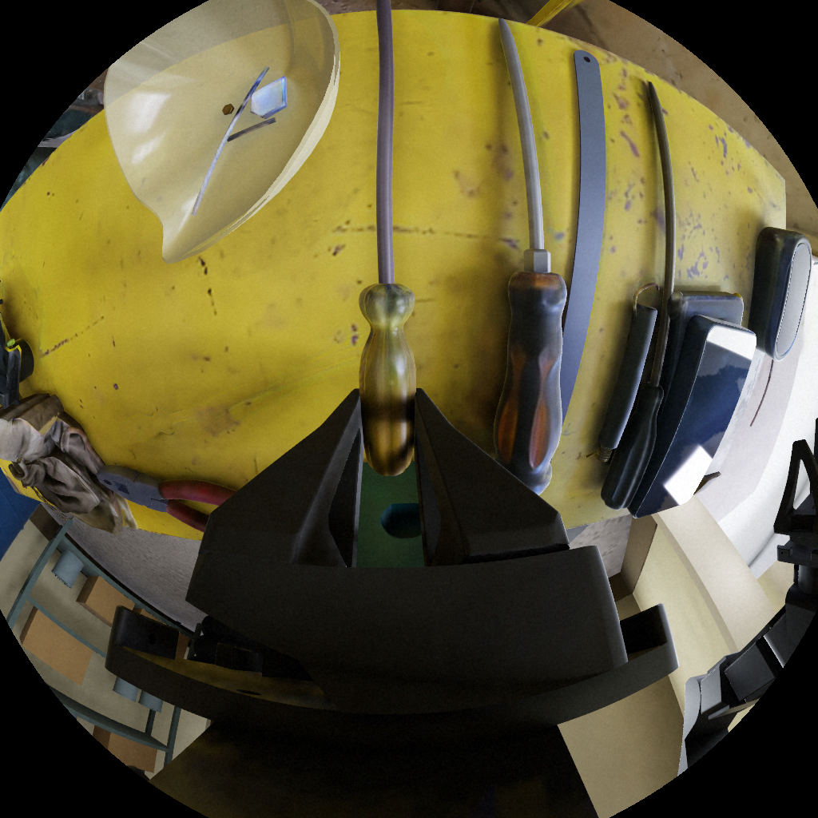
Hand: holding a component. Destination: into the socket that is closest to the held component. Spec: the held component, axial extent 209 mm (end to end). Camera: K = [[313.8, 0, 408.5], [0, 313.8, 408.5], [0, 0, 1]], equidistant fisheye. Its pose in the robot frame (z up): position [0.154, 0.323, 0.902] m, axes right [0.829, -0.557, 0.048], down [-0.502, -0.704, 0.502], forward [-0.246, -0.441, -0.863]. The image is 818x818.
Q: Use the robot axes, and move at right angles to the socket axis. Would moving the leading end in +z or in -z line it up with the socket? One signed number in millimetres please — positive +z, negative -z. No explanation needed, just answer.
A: +2.8

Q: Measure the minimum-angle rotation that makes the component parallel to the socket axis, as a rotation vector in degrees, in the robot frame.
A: [3, -2, 0]

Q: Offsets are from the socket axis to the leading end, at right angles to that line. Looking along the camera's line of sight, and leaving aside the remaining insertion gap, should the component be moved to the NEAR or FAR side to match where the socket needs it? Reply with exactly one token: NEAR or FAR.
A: NEAR

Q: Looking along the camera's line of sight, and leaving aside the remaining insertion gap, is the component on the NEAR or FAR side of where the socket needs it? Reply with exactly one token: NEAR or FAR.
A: FAR

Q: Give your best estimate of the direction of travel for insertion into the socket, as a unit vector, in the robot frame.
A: [-0.55, -0.84, 0.00]

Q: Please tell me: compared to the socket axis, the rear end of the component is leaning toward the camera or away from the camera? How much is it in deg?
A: 4° away

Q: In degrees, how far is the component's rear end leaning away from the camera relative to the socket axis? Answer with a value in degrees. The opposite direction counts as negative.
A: +4

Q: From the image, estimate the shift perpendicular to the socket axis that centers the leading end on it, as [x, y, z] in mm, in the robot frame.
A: [4.7, -3.1, 2.8]

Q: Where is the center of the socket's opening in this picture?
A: (405, 518)

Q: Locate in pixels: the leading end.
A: (390, 468)

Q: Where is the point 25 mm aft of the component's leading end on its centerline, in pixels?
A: (387, 414)

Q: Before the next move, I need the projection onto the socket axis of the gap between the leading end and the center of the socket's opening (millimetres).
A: 29.0

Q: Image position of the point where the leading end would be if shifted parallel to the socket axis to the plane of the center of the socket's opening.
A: (393, 514)
